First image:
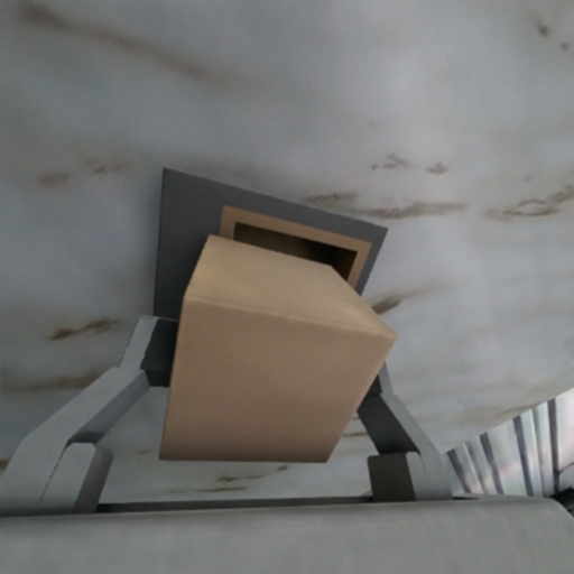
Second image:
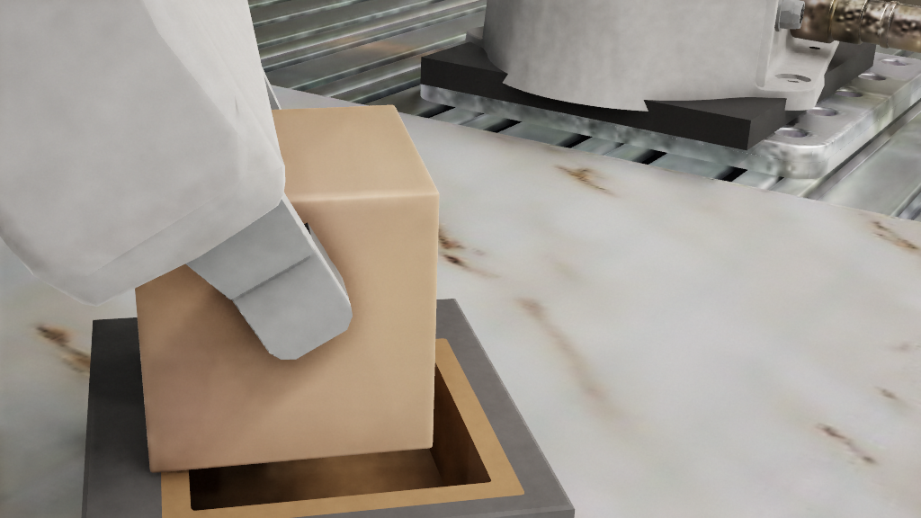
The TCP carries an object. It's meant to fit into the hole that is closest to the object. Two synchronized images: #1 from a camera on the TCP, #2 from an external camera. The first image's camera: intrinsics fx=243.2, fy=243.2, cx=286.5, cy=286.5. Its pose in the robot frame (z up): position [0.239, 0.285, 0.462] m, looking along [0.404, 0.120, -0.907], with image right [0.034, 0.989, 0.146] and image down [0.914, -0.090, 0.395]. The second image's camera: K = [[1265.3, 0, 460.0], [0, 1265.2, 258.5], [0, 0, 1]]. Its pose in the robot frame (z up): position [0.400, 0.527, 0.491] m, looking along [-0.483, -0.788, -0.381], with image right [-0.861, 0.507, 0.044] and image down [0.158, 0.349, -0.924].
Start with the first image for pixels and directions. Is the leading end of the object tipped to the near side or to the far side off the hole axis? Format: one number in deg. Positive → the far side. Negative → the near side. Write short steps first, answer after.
If it were straight, the object would be seen about 28° from end-on
It's seen about 29° from end-on
Its tail end leans 29 - 28 = 1° to the far side, so its leading end points to the near side
So: -1
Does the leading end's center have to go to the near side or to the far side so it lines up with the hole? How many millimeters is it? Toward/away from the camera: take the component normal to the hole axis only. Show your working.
The first image: leading end at [258, 304], hole at [284, 294]
The second image: leading end at [285, 391], hole at [325, 420]
Let g be the gap along the axis, d the offset away from the first image's camera, and s the offset to the right in the first image
s ≈ -14.1 mm
In the first image it looks 1.0 mm out along the axis: 0.44 g + 0.89 d + 0.11 s = 1.0
In the second image it looks 6.8 mm out along the axis: 0.87 g - 0.26 d - 0.42 s = 6.8
Solving: g = 1.6 mm, d = 2.1 mm
So: 2.1 mm to the near side
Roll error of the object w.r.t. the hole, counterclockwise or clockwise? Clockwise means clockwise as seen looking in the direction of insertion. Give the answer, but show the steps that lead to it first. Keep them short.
Across its leading end, its midline runs from [198, 293] to [311, 315]
Matched to the hole, that would run from [198, 295] to [312, 313]
So it's rolled about 2° clockwise
So: Clockwise
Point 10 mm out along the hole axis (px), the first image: [287, 303]
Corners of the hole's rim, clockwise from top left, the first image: [234, 221], [358, 250], [321, 349], [214, 335]
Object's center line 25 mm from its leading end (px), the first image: [261, 333]
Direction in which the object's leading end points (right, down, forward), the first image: [-0.16, -0.42, 0.89]
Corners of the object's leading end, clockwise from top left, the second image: [155, 341], [393, 325], [434, 449], [150, 474]
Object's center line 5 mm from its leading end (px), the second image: [284, 372]
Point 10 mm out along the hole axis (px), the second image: [325, 381]
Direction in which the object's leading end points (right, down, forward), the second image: [-0.02, 0.91, 0.40]
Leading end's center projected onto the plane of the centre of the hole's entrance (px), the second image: [285, 397]
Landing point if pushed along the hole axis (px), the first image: [258, 303]
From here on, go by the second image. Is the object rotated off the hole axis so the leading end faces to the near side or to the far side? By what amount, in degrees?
1 degree to the far side
